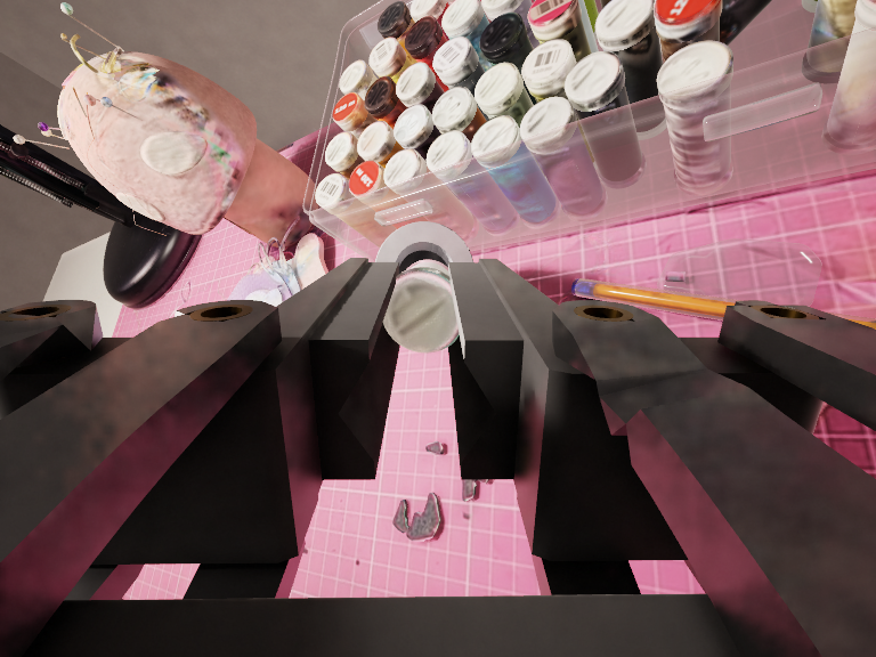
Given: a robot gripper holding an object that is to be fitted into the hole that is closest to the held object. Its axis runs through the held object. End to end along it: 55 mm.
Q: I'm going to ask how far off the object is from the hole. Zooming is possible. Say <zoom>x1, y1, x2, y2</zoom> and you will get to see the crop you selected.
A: <zoom>360, 200, 500, 340</zoom>
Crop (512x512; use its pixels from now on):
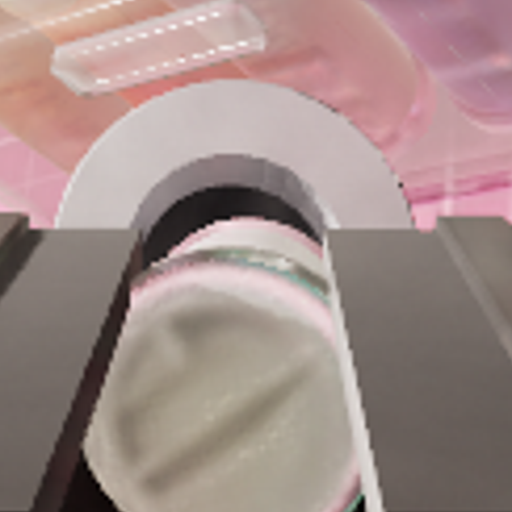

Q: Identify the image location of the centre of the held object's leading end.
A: (252, 321)

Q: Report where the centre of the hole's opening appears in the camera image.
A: (236, 264)

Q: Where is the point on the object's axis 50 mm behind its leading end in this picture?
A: (226, 376)

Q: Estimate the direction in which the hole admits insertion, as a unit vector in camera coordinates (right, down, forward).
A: [-0.04, -0.05, 1.00]

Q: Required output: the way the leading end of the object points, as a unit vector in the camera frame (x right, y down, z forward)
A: [0.01, -0.16, 0.99]

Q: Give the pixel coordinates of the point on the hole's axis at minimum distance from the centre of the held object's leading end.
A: (236, 262)

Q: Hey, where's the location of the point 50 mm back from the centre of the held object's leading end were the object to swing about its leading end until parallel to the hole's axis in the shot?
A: (266, 291)

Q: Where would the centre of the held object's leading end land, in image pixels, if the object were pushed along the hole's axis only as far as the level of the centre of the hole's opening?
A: (251, 323)

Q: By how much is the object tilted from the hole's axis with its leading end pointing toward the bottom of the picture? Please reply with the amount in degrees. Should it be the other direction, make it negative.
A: -6.3

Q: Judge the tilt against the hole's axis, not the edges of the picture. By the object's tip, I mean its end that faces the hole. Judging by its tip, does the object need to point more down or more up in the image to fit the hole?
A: down

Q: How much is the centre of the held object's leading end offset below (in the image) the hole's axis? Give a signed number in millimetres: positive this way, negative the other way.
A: 6

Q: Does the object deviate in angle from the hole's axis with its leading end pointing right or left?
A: right

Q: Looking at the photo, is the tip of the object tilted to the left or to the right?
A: To the right.
